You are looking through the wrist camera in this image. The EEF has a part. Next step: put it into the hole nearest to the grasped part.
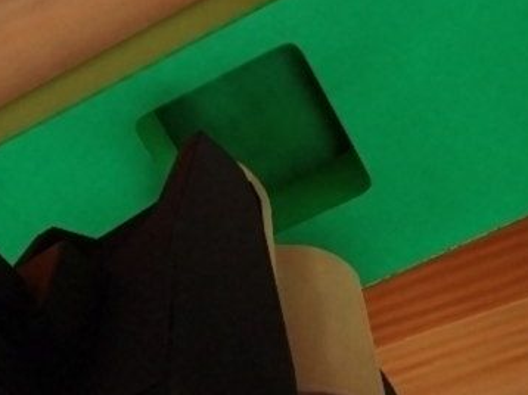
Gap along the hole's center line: 18.6 mm
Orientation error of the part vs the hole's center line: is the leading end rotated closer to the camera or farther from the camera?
Closer
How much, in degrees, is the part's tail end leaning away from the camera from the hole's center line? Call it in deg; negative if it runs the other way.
4
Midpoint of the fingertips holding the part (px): (224, 290)
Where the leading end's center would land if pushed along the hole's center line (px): (223, 203)
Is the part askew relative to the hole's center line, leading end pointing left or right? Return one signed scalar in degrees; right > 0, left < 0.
2
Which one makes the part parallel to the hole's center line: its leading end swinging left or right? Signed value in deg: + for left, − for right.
2
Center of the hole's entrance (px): (254, 155)
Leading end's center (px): (225, 271)
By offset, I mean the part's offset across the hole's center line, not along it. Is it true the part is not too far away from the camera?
No
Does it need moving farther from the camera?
No.
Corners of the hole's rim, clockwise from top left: (129, 122), (296, 36), (375, 188), (217, 262)
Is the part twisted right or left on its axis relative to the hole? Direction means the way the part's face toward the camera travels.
Left
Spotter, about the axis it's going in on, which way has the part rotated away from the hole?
Counterclockwise
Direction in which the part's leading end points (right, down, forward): [0.04, -0.45, 0.89]
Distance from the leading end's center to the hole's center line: 8.8 mm
